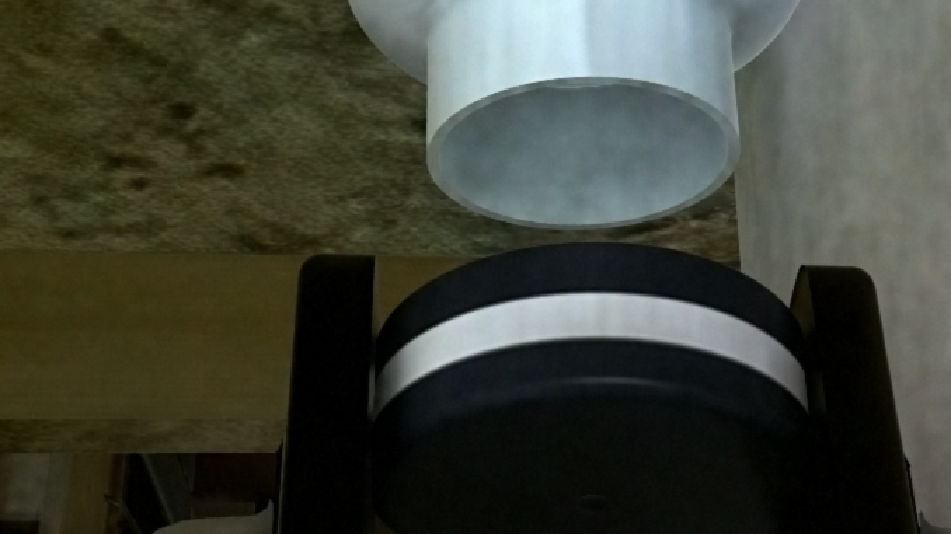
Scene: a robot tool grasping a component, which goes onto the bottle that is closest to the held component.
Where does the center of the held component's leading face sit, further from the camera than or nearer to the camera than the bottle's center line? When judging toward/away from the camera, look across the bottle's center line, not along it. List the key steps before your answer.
Leading end at [589, 360], bottle at [583, 159]
Gap along the axis ≈ 23.1 mm
Pushed straight on, it lands at [580, 143]
Its miss has a component of 15.9 px nearer to the camera
Scale that way ≈ 4.89 px/mm
Offset = 15.9 / 4.89 = 3.3 mm
So: nearer

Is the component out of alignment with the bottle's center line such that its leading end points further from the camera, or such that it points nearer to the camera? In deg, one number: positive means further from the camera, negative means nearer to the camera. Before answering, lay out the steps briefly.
Leading end at [589, 360]
10 mm back along its center line: [591, 457]
If it were straight, that would be at [593, 463]
The difference has a component of 5.3 px nearer to the camera
At about 3.69 px/mm, that's 5.3 / 3.69 = 1.4 mm
Its rear end leans asin(1.4 / 10) = 8° that way, so its leading end points further from the camera
So: 8

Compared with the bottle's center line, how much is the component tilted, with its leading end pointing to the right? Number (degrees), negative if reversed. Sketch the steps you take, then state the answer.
Leading end at [589, 360]
10 mm back along its center line: [591, 457]
If it were straight, that would be at [593, 463]
The difference has a component of 1.8 px to the left
At about 11.19 px/mm, that's 1.8 / 11.19 = 0.2 mm
Its rear end leans asin(0.2 / 10) = 1° that way, so its leading end points to the right
So: 1

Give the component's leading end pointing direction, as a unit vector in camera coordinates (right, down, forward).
[0.00, -0.79, 0.61]

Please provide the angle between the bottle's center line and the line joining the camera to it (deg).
61
